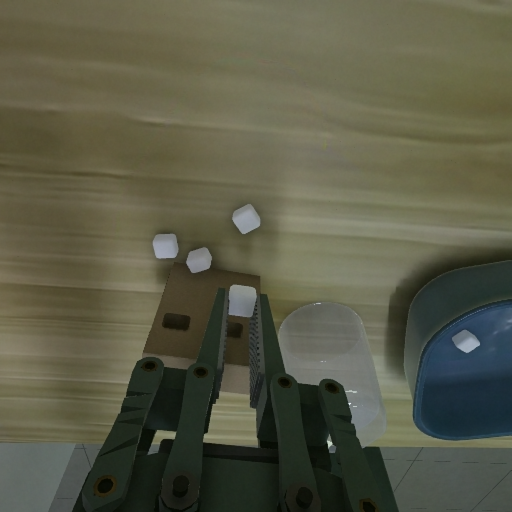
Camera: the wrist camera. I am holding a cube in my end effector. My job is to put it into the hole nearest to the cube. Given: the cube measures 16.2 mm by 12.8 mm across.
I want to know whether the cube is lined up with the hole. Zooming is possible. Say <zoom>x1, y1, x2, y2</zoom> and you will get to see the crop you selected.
<zoom>160, 260, 270, 370</zoom>
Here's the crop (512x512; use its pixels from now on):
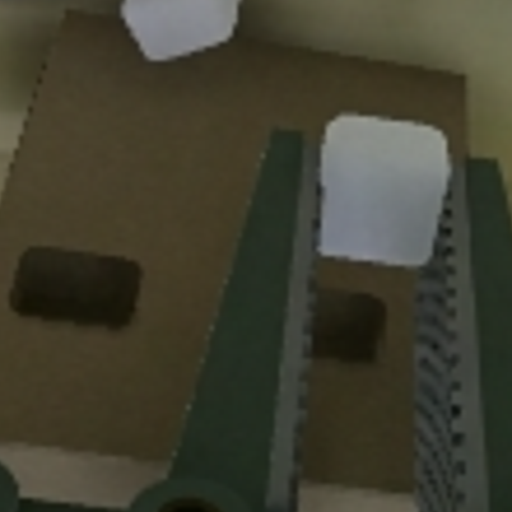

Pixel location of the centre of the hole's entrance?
[327, 322]

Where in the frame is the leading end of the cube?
[369, 242]

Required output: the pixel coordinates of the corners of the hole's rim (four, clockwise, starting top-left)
[271, 279], [387, 296], [385, 367], [262, 349]

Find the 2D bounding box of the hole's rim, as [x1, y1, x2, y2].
[262, 279, 387, 367]

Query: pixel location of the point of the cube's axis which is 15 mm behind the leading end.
[388, 145]

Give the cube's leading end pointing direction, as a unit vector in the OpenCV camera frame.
[-0.18, 0.90, 0.39]

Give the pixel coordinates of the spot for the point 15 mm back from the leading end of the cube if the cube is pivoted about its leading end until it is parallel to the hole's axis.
[390, 156]

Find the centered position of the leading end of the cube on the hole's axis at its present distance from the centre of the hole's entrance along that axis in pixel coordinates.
[354, 205]

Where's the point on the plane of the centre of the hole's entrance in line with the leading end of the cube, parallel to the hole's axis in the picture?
[340, 359]

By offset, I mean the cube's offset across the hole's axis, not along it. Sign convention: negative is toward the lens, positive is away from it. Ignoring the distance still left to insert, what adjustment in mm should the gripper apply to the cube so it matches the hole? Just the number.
6.4

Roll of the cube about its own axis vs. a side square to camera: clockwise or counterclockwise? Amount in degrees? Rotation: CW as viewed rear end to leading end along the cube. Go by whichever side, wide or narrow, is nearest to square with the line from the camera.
Counterclockwise, 5 deg

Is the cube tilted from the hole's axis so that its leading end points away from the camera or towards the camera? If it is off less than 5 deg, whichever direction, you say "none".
Towards
